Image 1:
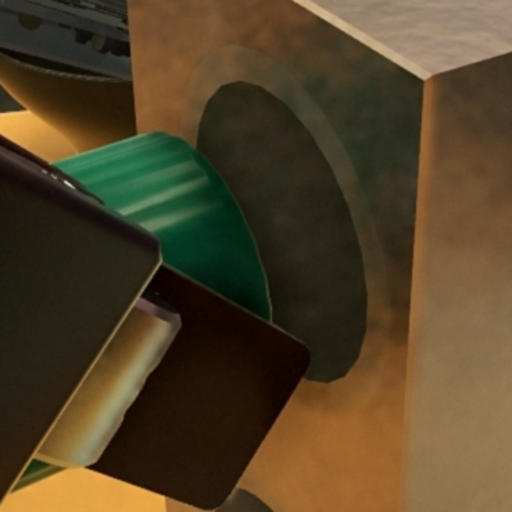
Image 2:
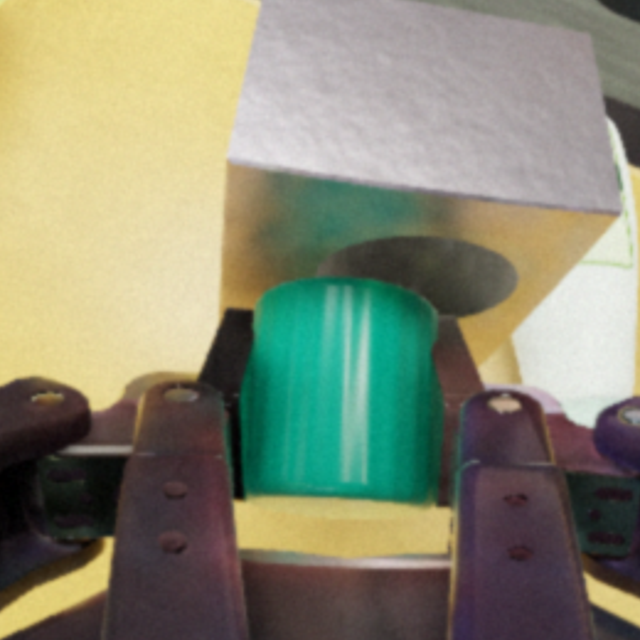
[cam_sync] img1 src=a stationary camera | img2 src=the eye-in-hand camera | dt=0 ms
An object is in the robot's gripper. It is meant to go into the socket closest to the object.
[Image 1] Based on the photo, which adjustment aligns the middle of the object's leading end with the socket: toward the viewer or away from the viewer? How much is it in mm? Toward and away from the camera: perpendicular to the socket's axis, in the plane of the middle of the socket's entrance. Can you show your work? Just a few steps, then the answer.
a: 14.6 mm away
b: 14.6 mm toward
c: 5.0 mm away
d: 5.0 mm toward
Image 1: leading end at (203, 259), socket at (274, 234)
Image 2: leading end at (346, 311), socket at (417, 284)
Let g be the gap along the axis, d the offset away from image 1's camera, and s the offset downward in image 1
s ≈ -0.1 mm
In image 1 it looks 9.4 mm out along the axis: 0.9 g + 0.44 d = 9.4
In image 2 it looks -13.3 mm across the axis (right is positive): -0.91 d + 0.42 s = -13.3
Solving: g = 3.3 mm, d = 14.6 mm
Final answer: b
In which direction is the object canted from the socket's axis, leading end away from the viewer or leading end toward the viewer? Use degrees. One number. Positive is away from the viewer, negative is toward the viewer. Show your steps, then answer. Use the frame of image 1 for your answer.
If it were straight, the object would be seen about 67° from end-on
It's seen about 67° from end-on
Its rear end leans 67 - 67 = 0°
Final answer: 0
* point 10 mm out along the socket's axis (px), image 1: (198, 262)
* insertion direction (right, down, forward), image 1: [0.75, -0.28, 0.60]
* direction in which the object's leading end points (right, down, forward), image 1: [0.74, -0.29, 0.61]
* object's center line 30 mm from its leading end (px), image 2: (337, 464)
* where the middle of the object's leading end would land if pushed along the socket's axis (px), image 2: (347, 295)
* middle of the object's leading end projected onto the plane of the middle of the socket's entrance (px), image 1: (226, 251)
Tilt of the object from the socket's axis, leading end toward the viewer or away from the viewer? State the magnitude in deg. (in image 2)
0 deg
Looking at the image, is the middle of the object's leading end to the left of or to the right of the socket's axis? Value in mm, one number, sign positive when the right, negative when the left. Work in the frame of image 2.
-12.9
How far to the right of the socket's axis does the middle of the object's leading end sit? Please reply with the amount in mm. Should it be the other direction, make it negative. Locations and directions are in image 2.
-12.9
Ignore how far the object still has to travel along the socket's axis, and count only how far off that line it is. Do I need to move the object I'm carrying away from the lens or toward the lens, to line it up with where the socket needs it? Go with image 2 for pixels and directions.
I need to move it toward the lens.
